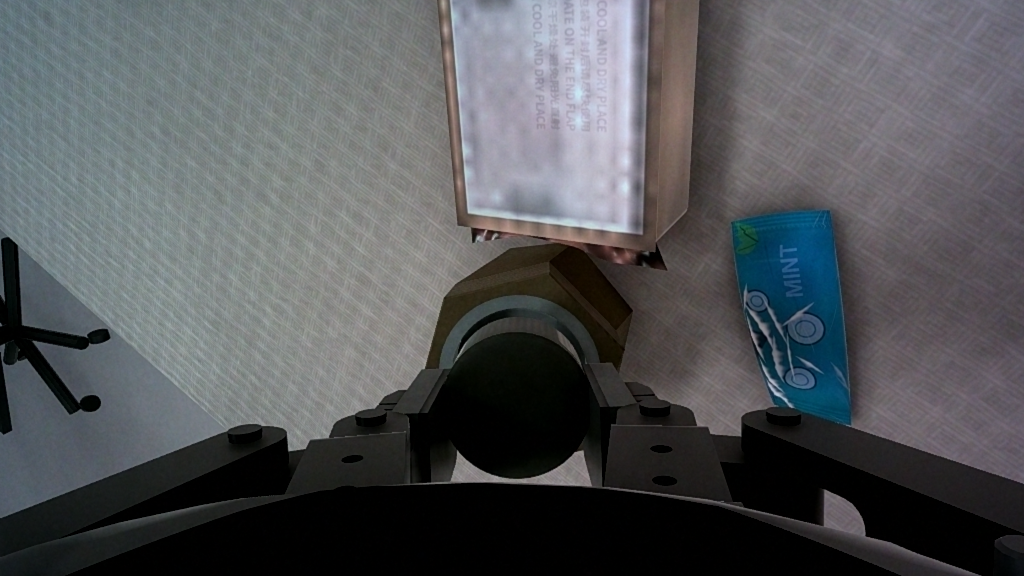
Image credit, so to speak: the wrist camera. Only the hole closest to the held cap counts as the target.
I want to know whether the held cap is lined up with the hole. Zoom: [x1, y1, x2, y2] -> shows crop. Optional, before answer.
[390, 200, 660, 470]
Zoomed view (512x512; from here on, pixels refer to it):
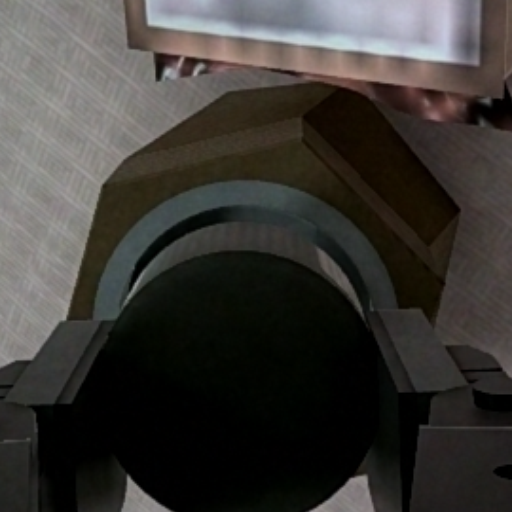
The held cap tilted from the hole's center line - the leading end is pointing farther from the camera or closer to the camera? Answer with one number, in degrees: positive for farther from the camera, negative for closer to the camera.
4
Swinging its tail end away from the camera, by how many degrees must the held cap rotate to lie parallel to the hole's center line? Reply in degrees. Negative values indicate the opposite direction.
4
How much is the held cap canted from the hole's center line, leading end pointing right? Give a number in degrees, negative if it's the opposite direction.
-1
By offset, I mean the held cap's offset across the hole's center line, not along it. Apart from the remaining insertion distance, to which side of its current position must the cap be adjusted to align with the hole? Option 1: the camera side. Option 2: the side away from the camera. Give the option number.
2
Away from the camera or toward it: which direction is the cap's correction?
Away from the camera.
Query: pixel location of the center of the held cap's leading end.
[242, 341]
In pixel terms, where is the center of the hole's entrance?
[245, 331]
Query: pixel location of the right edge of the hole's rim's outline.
[373, 349]
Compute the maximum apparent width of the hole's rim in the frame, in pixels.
258 px
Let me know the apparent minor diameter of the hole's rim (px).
247 px
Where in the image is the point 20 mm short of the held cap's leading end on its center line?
[239, 386]
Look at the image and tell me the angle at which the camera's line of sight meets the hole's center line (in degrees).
17°
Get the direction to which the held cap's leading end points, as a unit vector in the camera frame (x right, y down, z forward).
[0.03, -0.10, 0.99]
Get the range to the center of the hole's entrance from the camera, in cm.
17.2 cm
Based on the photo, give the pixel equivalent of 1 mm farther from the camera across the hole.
7.0
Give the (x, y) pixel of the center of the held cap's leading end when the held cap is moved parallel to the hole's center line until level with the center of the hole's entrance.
[247, 307]
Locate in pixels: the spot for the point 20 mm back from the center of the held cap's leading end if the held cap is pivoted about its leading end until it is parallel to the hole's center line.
[235, 398]
